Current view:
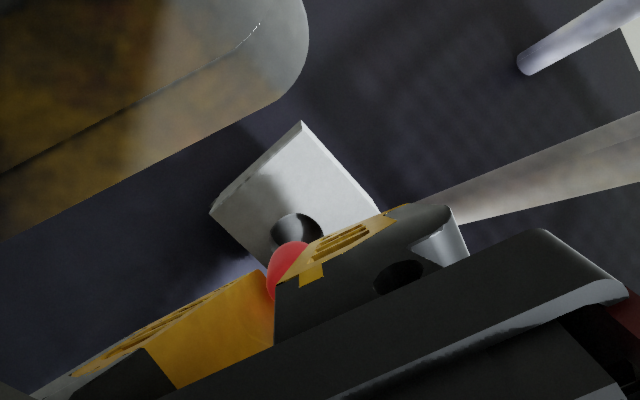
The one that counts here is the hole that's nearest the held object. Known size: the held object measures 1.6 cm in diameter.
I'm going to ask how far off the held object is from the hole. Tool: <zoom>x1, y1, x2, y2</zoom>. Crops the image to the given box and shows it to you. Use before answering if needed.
<zoom>230, 190, 360, 320</zoom>
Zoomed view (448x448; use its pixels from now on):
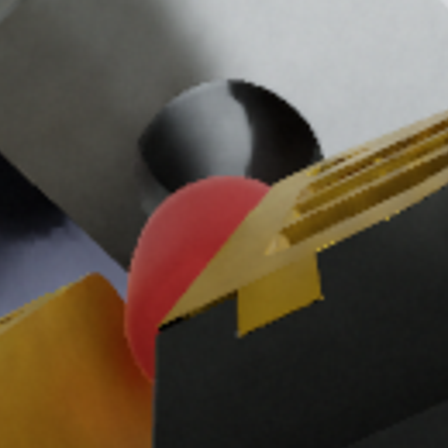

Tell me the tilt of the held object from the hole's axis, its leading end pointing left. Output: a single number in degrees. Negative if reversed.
-3

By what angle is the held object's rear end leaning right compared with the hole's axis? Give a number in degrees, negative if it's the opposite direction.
-3

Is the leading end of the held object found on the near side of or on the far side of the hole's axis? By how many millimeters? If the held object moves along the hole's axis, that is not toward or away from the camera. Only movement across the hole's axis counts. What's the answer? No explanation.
far side, 4.5 mm

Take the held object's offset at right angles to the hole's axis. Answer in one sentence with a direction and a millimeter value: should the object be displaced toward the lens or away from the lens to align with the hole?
It should be displaced 4.5 mm toward the lens.

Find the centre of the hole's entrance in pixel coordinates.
(228,170)

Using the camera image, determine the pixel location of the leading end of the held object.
(229,262)

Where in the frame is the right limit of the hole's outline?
(324,168)

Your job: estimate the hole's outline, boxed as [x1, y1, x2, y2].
[132, 80, 323, 258]

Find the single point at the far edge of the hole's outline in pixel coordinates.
(230,258)

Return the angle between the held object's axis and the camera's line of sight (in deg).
22°

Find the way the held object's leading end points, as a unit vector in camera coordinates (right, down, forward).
[-0.01, -0.23, 0.97]

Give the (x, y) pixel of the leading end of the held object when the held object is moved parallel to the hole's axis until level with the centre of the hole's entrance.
(228,215)

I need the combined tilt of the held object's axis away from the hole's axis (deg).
4°
